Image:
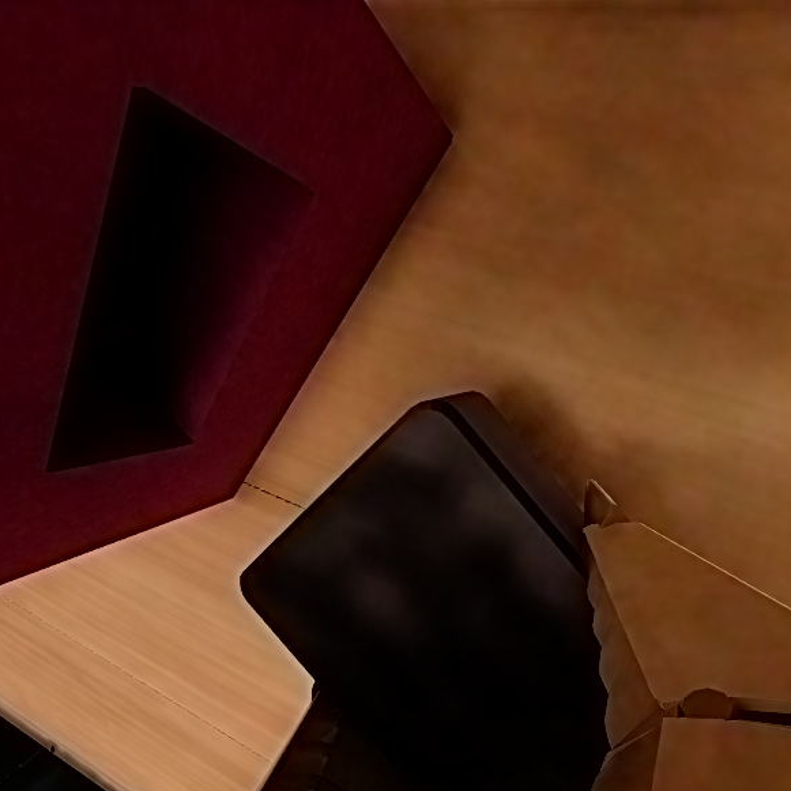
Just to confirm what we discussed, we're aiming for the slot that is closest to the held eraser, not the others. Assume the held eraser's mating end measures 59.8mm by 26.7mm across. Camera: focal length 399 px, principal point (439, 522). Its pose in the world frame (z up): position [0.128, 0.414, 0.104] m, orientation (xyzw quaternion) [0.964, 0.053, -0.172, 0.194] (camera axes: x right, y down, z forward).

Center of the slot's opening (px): (176, 336)
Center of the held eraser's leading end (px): (348, 483)
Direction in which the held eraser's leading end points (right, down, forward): [-0.63, -0.77, -0.09]
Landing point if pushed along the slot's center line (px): (209, 337)
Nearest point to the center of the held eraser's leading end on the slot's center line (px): (326, 495)
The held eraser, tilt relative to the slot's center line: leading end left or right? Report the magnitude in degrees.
Right, 3°
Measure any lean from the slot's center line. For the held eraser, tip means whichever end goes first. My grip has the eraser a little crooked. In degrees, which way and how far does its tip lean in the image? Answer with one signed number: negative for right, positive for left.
-3°
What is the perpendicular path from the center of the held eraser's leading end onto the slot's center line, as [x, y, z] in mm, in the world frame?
[-0.2, -0.2, 7.0]
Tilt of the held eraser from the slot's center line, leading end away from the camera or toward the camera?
Toward
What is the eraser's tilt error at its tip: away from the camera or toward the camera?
The tip is off by 4° toward the camera.
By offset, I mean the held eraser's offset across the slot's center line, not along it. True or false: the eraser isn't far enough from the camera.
False
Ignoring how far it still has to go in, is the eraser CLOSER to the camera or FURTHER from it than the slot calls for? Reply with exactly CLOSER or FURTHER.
FURTHER
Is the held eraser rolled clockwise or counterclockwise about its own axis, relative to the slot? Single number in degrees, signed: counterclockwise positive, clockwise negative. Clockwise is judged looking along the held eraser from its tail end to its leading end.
-1
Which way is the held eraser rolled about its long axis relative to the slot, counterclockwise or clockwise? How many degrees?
Clockwise, 1°
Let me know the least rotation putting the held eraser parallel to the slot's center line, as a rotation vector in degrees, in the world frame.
[-1, -1, 5]
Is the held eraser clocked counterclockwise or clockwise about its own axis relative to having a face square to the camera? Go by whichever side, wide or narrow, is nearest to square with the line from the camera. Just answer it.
Counterclockwise
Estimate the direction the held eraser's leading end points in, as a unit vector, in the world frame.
[-0.70, 0.72, 0.03]
